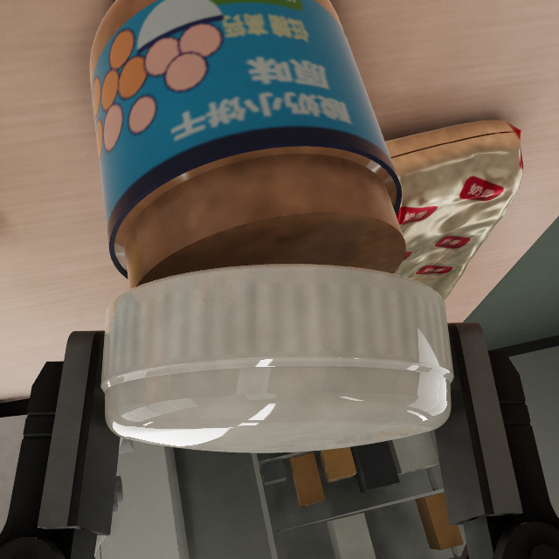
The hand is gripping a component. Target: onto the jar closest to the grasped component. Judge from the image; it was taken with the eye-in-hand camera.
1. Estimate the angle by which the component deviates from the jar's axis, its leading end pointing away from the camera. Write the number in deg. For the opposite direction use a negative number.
-5

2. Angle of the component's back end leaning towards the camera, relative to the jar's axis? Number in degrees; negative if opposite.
-5

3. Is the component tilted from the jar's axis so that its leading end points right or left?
right

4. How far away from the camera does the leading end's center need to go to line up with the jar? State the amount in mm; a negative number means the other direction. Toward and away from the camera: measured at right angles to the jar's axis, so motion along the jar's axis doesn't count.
2.9

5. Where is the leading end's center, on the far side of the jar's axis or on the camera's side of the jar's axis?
camera's side

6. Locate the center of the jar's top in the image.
[271, 287]

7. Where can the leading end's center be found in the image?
[276, 318]

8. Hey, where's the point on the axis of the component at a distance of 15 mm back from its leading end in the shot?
[277, 388]

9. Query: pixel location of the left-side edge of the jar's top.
[136, 319]

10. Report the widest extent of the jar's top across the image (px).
282

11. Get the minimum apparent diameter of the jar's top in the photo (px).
111

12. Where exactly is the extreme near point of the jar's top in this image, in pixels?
[256, 220]

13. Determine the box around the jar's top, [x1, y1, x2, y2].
[131, 212, 406, 338]

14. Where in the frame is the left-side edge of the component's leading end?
[115, 324]

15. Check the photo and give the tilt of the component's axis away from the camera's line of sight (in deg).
76

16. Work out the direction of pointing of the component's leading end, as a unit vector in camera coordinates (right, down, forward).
[-0.03, -0.95, 0.31]

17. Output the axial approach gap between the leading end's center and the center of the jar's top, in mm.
8.5

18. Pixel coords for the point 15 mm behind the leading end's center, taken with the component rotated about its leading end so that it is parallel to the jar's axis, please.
[292, 385]

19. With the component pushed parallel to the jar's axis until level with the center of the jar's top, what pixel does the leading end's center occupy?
[267, 283]
